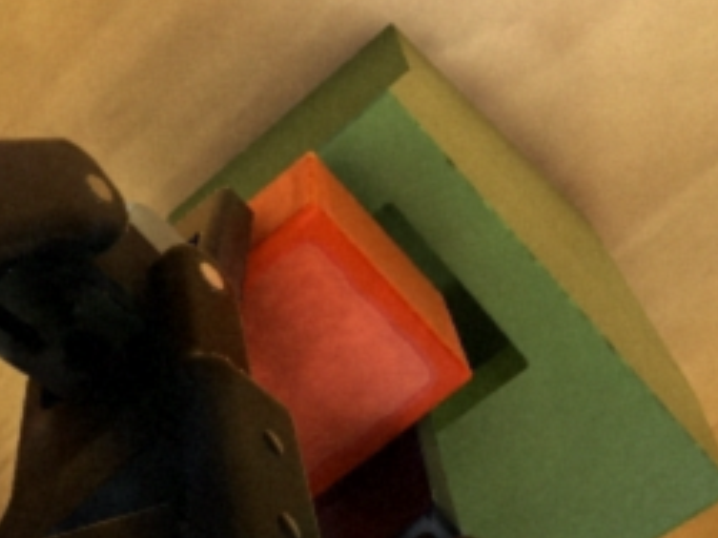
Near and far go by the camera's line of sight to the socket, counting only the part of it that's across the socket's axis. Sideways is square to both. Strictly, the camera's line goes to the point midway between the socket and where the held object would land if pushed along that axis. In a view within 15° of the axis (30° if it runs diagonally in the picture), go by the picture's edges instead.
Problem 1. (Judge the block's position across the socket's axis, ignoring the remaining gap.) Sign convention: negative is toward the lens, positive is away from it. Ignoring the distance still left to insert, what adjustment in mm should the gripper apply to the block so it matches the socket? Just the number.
5.5
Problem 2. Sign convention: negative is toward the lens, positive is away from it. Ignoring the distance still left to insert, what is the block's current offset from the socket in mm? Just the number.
-5.5
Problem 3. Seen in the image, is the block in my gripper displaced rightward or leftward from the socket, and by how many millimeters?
Leftward, 17.7 mm
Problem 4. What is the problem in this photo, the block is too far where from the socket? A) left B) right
A
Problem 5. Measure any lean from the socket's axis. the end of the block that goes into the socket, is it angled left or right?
left
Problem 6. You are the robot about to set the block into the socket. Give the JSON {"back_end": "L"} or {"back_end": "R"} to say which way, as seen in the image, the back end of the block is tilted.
{"back_end": "R"}
